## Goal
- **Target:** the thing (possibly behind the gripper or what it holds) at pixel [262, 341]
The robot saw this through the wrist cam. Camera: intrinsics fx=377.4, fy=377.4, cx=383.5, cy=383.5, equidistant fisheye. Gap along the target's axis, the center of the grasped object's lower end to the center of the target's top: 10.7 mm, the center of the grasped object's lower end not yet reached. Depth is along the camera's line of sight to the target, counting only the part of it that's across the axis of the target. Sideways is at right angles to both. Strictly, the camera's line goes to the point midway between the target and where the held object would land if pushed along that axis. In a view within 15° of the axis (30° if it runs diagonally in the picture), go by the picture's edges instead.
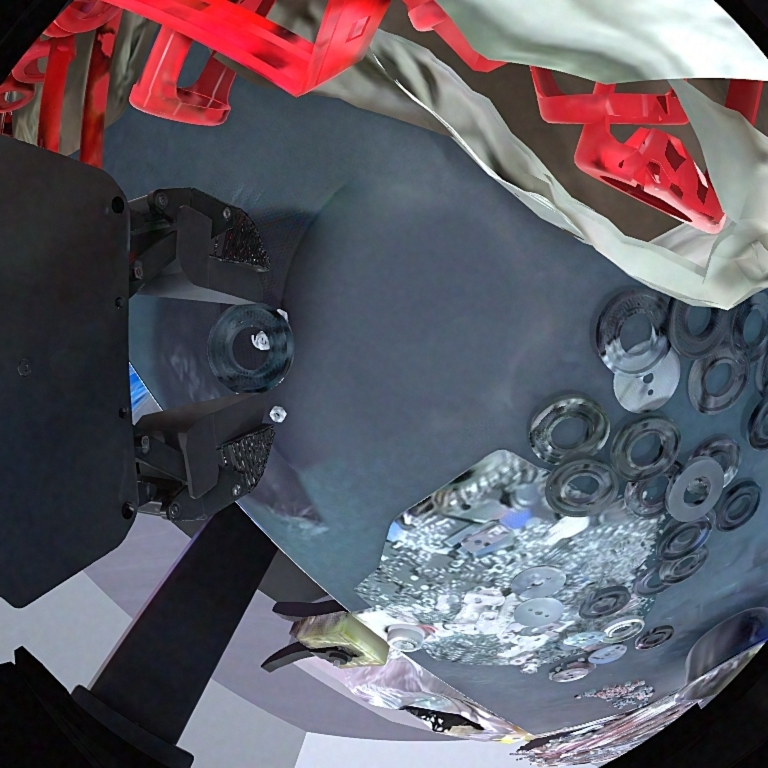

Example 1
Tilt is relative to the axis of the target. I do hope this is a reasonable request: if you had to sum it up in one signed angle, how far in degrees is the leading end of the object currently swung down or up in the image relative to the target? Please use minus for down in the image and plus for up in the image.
-12°

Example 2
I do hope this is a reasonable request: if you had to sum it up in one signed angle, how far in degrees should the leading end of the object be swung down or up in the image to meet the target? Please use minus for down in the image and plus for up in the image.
+12°

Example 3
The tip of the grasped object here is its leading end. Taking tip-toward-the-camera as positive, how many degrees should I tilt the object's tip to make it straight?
19 degrees

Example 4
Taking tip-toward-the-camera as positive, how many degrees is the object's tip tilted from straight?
-19 degrees

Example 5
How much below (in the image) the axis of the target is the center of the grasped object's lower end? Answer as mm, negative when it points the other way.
-0.2

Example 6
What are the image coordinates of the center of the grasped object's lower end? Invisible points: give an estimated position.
(252, 348)

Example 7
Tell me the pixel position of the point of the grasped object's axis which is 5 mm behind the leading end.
(248, 348)

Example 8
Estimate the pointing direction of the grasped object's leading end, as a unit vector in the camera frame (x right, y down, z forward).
[0.02, -0.09, 1.00]

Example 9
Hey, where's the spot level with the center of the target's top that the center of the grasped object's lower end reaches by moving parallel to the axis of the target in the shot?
(261, 341)

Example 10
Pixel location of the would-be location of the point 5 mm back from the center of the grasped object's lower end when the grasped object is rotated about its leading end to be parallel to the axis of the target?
(247, 351)
